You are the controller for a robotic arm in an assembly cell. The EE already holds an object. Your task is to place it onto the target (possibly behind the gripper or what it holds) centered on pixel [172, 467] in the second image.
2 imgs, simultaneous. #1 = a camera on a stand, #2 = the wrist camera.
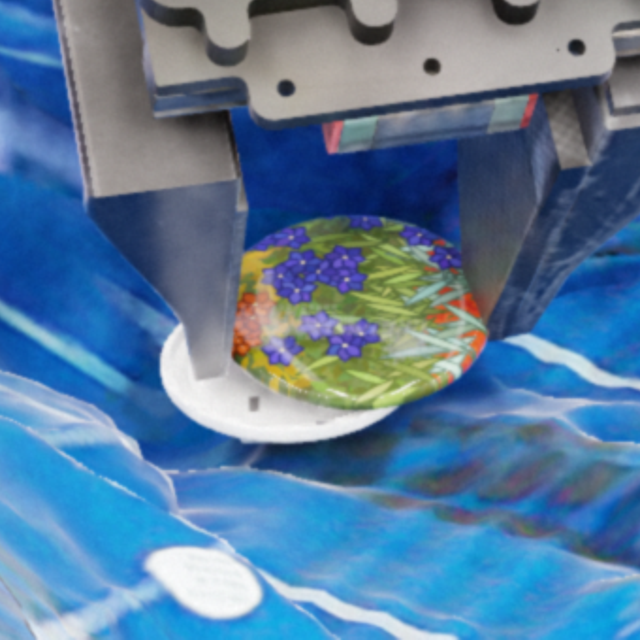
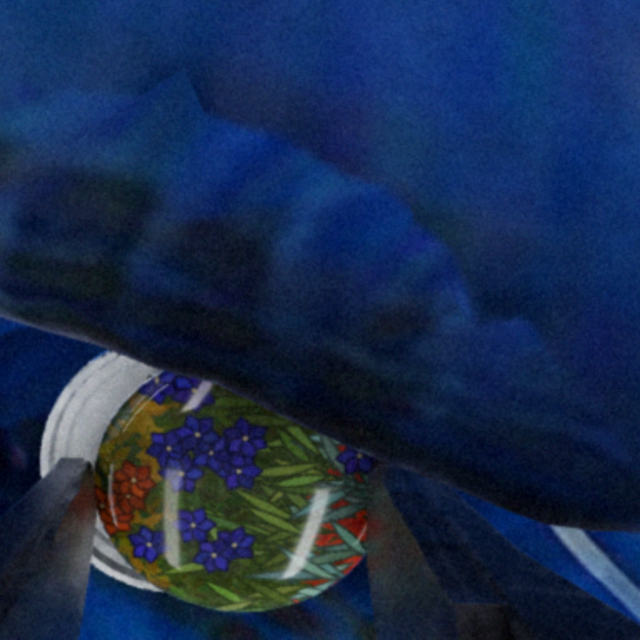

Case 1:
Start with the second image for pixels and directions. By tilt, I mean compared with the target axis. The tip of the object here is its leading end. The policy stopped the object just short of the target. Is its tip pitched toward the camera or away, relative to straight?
Its tip is pitched toward the camera.
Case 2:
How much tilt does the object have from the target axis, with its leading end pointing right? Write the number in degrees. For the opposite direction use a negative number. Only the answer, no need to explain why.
-1.4
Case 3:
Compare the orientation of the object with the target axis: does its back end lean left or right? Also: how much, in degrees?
right, 1.4°
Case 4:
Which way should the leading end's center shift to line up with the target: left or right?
left
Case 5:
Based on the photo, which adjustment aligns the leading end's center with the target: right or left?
left
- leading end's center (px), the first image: (354, 316)
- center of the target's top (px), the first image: (291, 353)
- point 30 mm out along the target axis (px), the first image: (281, 191)
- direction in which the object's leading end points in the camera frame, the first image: [0.00, 0.74, 0.67]
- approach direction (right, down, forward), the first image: [0.05, 0.85, 0.53]
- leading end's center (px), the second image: (240, 482)
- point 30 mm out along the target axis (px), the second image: (153, 558)
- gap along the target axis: 5.1 mm
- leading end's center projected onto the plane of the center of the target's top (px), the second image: (240, 469)
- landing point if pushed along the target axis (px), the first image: (355, 343)
